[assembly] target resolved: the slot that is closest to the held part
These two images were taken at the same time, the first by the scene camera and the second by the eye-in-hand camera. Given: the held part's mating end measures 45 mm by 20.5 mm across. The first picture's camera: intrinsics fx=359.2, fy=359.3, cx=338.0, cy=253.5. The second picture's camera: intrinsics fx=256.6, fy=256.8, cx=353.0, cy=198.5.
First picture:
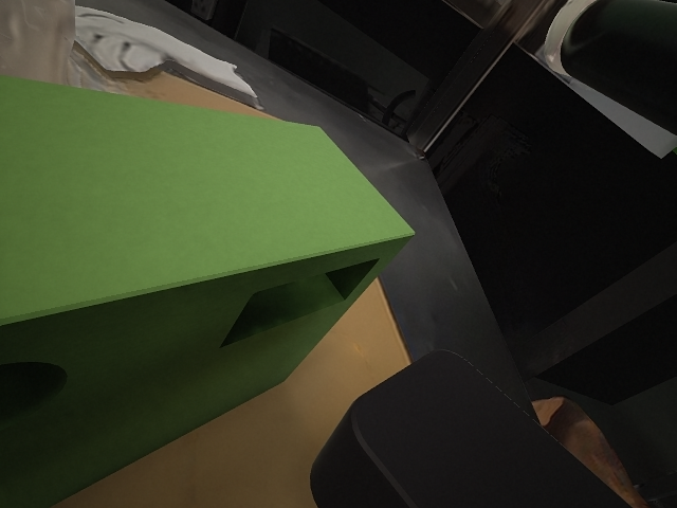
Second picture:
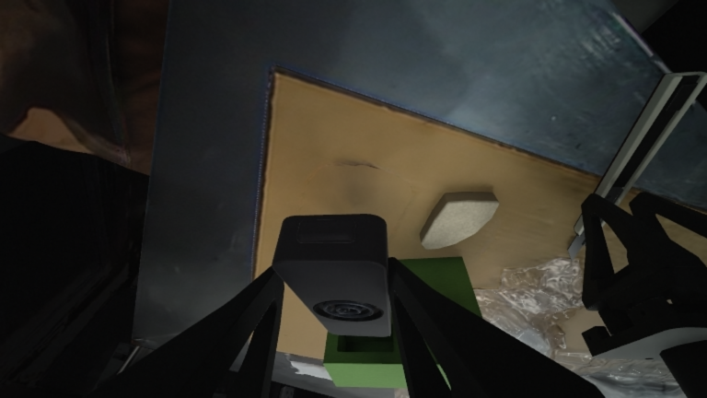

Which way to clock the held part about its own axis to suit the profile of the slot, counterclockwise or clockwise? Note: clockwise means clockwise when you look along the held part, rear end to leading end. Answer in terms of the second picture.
Counterclockwise
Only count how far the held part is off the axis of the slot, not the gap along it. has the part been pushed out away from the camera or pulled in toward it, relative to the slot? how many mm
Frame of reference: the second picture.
pulled in toward the camera, 2 mm
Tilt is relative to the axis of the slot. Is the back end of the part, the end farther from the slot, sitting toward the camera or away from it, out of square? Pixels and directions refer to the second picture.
Toward the camera
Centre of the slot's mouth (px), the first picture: (309, 297)
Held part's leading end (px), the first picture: (380, 395)
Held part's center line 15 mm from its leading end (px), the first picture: (430, 449)
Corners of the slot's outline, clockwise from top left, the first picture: (252, 293), (381, 257), (344, 300), (219, 348)
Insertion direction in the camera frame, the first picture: [-0.57, -0.74, 0.36]
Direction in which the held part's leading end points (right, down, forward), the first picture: [-0.65, -0.57, 0.51]
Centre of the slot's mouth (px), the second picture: (365, 337)
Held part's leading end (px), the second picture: (361, 321)
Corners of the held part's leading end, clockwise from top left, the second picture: (338, 307), (386, 308), (386, 337), (335, 335)
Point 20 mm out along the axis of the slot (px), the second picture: (362, 325)
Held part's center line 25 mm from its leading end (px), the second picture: (357, 312)
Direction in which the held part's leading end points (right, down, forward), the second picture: [0.13, 0.61, 0.78]
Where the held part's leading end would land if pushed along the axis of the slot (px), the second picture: (366, 339)
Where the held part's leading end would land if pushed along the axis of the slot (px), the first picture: (310, 294)
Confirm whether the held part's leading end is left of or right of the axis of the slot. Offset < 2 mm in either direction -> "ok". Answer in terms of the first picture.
ok
